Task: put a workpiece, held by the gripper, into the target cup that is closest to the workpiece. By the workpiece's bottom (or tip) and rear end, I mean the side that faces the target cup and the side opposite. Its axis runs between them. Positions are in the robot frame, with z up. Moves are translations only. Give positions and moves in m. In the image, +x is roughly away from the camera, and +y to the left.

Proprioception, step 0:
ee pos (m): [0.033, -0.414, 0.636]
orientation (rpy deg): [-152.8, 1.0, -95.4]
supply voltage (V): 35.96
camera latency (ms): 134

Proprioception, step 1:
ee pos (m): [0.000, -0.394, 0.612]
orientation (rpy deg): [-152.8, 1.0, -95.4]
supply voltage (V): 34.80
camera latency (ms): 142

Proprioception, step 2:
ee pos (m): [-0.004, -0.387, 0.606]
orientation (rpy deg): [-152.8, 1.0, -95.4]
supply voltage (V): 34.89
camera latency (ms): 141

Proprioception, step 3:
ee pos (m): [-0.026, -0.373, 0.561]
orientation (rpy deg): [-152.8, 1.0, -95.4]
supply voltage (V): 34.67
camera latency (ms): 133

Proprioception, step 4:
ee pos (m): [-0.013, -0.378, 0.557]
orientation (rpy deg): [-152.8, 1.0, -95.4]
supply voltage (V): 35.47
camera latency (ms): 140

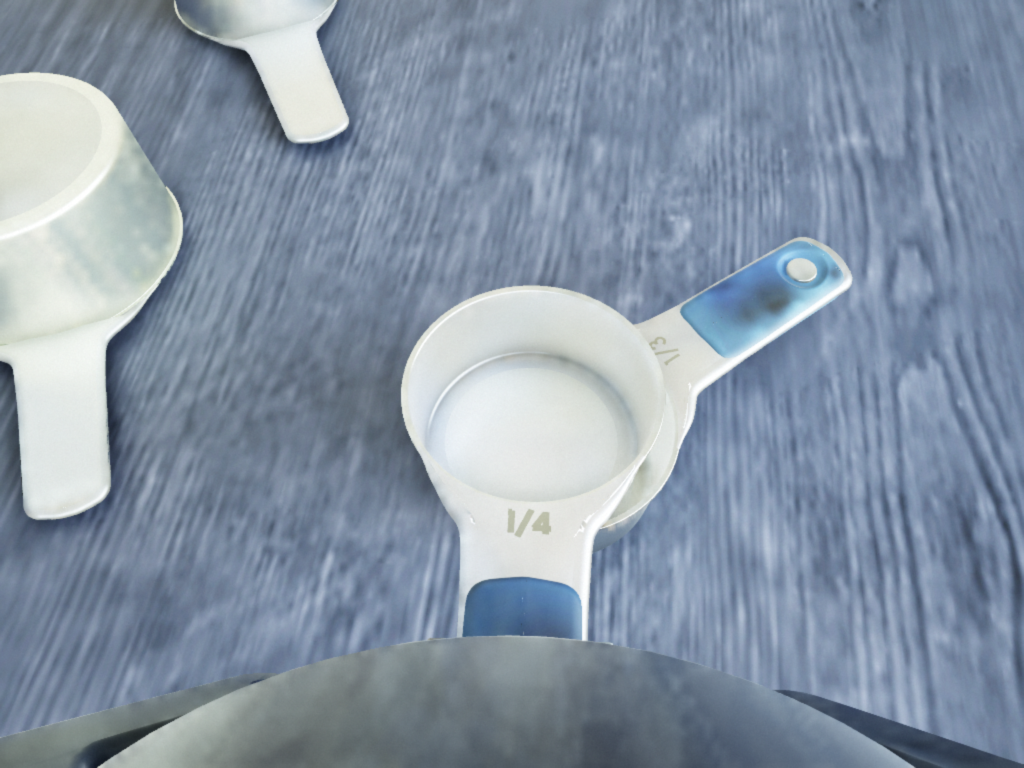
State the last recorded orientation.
[-152.8, 1.0, -95.4]

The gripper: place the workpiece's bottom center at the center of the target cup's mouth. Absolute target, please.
[-0.001, -0.386, 0.546]

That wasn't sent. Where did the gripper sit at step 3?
[-0.026, -0.373, 0.561]

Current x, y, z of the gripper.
[-0.013, -0.378, 0.557]
